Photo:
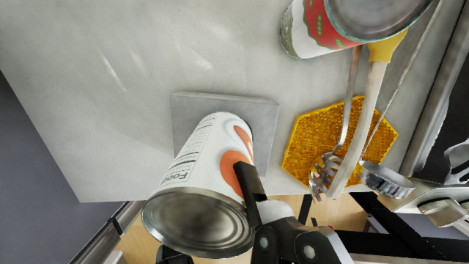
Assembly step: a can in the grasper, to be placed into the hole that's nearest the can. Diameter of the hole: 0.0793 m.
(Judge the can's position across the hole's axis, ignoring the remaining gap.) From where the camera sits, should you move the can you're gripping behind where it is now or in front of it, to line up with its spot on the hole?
Behind

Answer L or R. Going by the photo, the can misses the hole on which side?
L

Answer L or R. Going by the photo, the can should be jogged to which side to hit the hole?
R

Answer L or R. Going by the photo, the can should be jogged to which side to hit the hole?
R

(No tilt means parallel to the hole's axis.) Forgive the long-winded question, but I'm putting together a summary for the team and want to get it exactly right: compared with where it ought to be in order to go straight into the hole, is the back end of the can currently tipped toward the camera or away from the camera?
Away

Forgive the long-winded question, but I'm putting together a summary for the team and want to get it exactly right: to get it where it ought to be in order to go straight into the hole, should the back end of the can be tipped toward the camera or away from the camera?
Toward
